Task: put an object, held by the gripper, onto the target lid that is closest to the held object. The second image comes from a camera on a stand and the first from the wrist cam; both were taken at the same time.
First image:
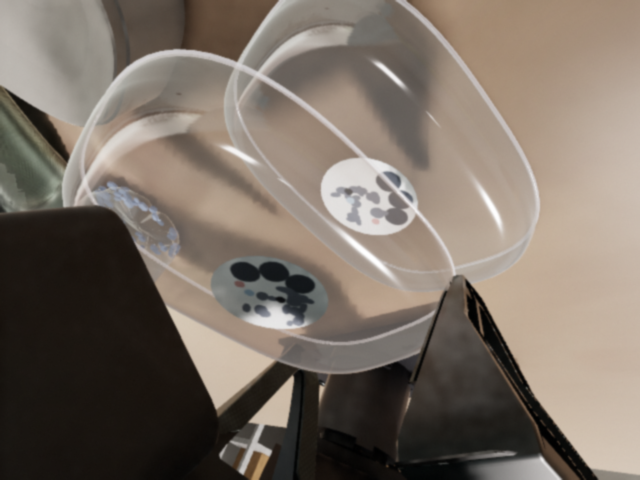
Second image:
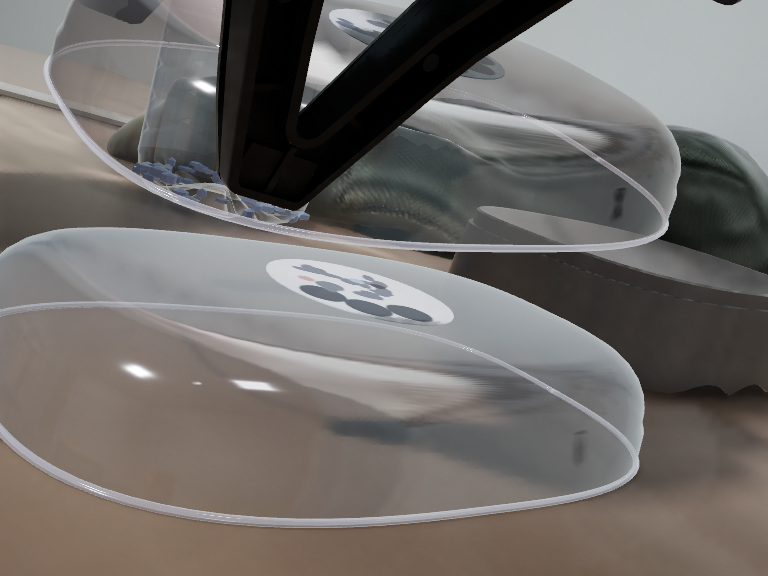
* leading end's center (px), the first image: [282, 247]
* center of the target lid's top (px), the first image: [367, 200]
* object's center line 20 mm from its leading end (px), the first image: [270, 291]
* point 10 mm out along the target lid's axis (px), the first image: [359, 218]
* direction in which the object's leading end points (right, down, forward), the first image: [0.11, -0.69, 0.71]
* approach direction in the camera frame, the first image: [0.35, -0.72, 0.61]
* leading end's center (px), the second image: [385, 141]
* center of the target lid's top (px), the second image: [359, 289]
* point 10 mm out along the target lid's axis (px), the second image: [373, 240]
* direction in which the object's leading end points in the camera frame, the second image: [-0.30, 0.84, 0.45]
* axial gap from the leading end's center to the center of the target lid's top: 27.7 mm
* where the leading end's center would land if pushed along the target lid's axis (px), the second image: [352, 262]
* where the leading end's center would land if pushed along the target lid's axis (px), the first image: [309, 199]
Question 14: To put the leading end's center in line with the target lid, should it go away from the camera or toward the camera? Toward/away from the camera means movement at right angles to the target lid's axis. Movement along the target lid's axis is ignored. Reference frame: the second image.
toward
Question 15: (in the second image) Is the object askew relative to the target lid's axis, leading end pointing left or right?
left
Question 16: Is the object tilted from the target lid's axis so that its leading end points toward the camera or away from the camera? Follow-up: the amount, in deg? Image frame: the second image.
away, 15 deg
